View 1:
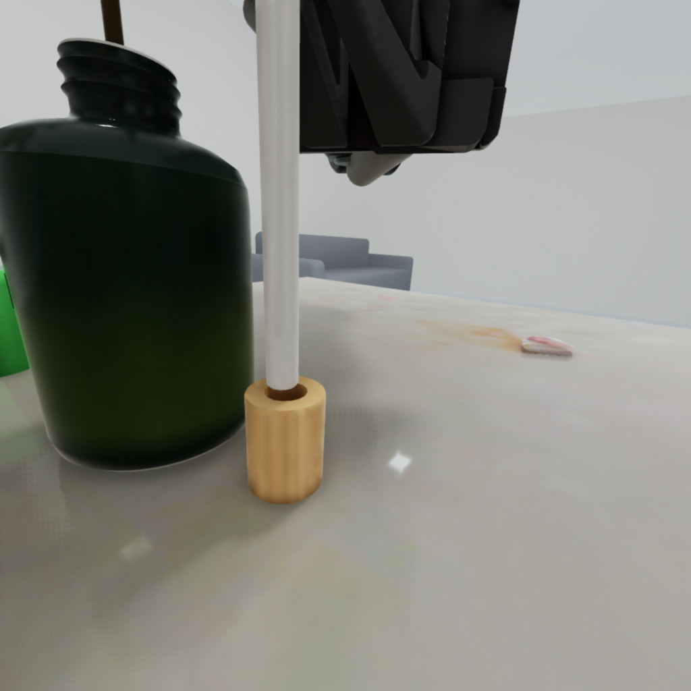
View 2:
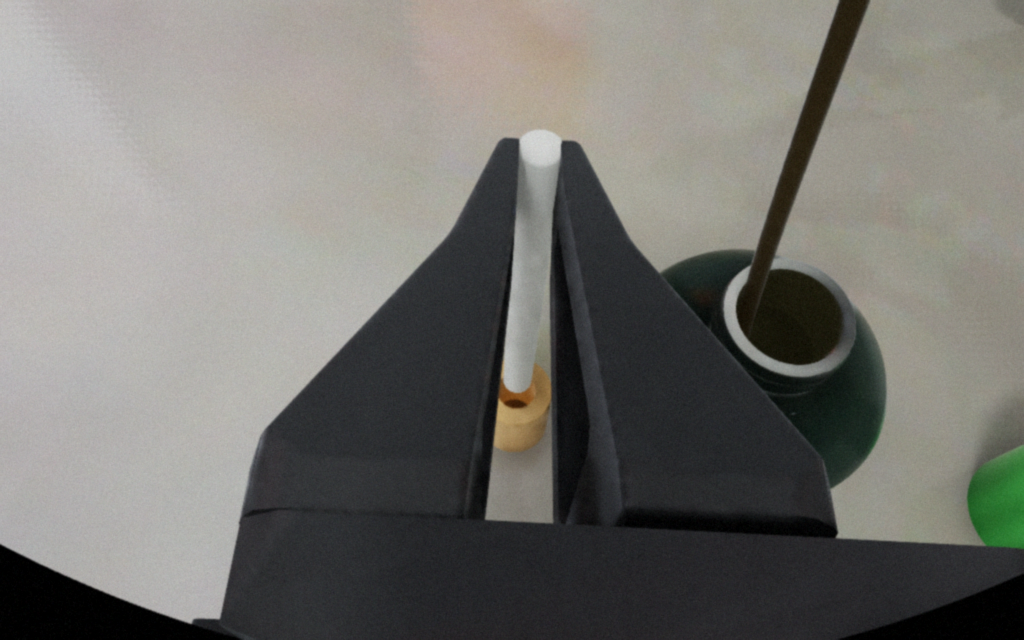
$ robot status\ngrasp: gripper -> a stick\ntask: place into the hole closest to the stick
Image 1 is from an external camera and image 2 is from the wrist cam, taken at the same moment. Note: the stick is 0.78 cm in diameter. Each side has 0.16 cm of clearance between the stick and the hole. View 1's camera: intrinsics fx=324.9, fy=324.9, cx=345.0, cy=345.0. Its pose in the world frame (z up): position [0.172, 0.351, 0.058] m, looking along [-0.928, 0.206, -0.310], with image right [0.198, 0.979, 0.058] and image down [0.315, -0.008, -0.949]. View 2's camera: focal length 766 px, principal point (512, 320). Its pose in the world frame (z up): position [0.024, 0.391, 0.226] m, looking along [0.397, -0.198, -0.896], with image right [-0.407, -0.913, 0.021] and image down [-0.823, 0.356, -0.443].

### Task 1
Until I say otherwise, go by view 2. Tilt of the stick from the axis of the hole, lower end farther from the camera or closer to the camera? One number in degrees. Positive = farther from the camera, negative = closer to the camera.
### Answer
0

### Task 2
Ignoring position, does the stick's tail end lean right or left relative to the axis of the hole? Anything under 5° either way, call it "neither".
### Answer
neither

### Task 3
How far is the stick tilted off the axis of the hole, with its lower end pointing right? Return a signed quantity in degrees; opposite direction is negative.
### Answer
-1

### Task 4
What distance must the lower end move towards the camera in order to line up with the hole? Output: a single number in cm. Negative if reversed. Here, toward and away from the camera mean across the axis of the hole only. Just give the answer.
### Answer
+0.2
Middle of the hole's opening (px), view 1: (286, 391)
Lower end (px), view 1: (282, 384)
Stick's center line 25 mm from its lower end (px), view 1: (281, 284)
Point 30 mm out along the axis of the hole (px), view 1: (286, 273)
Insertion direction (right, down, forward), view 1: [-0.06, 0.95, 0.31]
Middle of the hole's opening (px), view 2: (516, 390)
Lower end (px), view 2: (517, 380)
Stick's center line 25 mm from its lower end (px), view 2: (520, 344)
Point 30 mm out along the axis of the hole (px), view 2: (519, 347)
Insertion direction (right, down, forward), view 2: [-0.02, 0.44, 0.90]
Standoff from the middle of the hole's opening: 0.3 cm
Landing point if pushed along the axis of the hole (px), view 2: (516, 384)
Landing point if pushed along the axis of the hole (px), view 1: (282, 393)

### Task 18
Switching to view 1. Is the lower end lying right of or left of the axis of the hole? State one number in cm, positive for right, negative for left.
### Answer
-0.1
